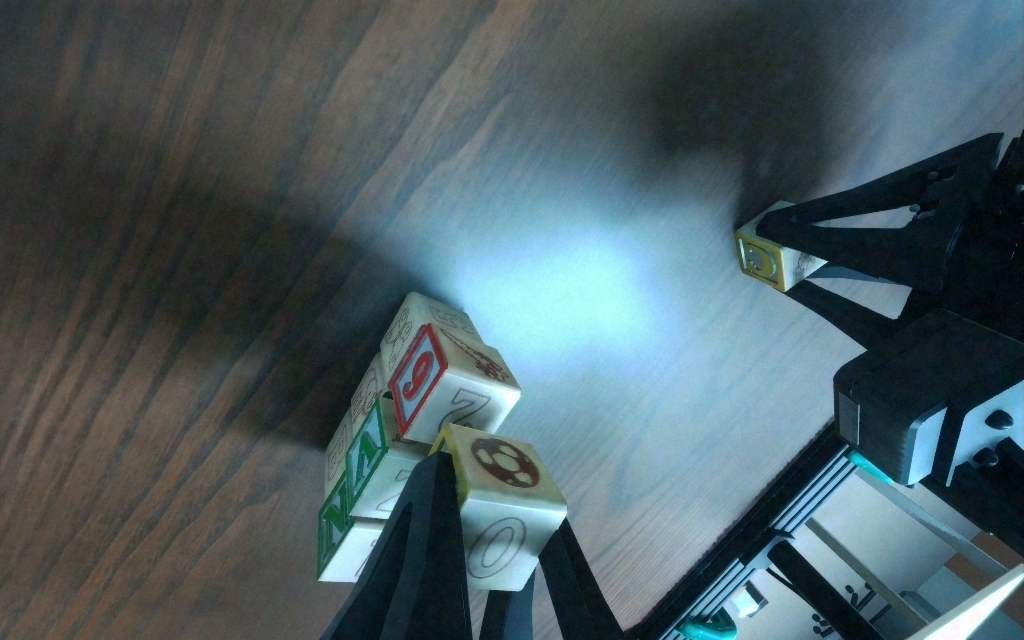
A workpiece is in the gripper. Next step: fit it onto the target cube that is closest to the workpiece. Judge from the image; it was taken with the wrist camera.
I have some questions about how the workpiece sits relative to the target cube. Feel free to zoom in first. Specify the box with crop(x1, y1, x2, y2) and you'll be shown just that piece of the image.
crop(370, 340, 660, 630)
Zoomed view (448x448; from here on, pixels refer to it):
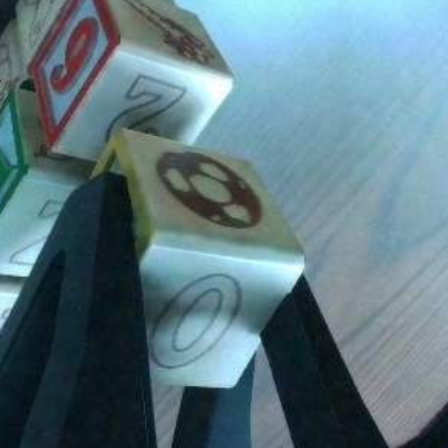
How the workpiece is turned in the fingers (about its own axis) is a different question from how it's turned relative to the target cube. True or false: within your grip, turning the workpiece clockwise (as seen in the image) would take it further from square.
False
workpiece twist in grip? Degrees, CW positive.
-4.4°
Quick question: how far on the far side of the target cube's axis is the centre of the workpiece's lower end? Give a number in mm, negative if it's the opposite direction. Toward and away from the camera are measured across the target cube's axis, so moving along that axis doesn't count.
+11.6
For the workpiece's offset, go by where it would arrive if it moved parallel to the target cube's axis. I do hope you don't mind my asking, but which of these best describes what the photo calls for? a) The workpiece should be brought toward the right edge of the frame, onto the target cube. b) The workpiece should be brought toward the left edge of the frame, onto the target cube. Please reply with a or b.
a
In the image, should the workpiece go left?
No
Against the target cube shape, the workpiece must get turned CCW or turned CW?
CW
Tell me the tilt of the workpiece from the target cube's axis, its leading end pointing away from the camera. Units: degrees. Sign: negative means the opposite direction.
+7.3
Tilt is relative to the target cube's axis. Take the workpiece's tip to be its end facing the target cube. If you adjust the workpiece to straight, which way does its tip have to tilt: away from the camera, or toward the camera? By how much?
Toward the camera, 7.3 degrees
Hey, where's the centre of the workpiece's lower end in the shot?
(152, 200)
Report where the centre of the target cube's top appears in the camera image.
(145, 117)
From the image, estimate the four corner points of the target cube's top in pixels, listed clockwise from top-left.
(118, 41), (237, 82), (168, 181), (47, 154)
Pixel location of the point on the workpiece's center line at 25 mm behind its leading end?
(187, 297)
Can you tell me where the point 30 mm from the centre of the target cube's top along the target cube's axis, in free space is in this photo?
(190, 229)
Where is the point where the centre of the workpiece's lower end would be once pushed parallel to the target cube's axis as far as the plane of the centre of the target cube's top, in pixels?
(139, 162)
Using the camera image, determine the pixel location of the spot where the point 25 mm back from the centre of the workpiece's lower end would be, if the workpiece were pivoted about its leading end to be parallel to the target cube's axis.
(191, 308)
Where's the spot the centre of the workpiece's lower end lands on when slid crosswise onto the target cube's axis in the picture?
(160, 154)
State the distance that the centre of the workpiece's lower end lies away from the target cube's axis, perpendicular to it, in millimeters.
12.4 mm
